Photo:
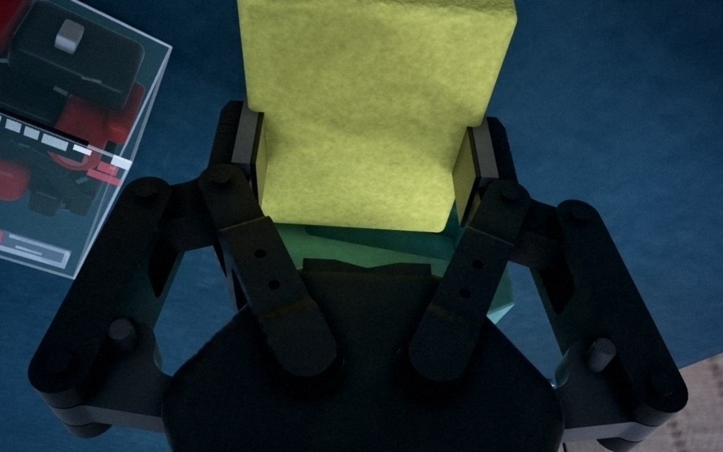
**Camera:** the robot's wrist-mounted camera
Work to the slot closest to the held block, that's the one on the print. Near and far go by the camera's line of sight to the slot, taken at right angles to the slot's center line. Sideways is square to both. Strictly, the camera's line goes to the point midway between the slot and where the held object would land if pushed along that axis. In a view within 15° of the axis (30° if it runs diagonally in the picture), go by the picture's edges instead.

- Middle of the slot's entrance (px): (393, 222)
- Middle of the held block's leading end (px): (353, 201)
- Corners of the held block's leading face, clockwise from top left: (268, 170), (439, 181), (443, 235), (260, 224)
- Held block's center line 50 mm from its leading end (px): (364, 109)
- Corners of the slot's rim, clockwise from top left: (309, 178), (470, 211), (477, 266), (304, 234)
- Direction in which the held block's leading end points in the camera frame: [-0.08, 0.56, 0.82]
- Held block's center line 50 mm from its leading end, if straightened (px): (395, 106)
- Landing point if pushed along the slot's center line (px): (347, 214)

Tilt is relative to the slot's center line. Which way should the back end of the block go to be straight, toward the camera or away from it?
Away from the camera, by 8°.

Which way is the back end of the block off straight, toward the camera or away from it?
Toward the camera, by 8°.

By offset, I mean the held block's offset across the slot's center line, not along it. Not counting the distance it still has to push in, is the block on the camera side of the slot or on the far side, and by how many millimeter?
On the camera side, 7.2 mm.

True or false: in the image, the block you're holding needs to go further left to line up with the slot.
False

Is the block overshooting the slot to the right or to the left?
left

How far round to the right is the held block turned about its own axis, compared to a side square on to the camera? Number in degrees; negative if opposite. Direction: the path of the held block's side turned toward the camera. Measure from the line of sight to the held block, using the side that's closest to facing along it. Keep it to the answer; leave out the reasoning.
+4

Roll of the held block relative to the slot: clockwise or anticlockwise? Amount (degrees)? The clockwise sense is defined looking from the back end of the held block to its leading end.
0°
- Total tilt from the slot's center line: 13°
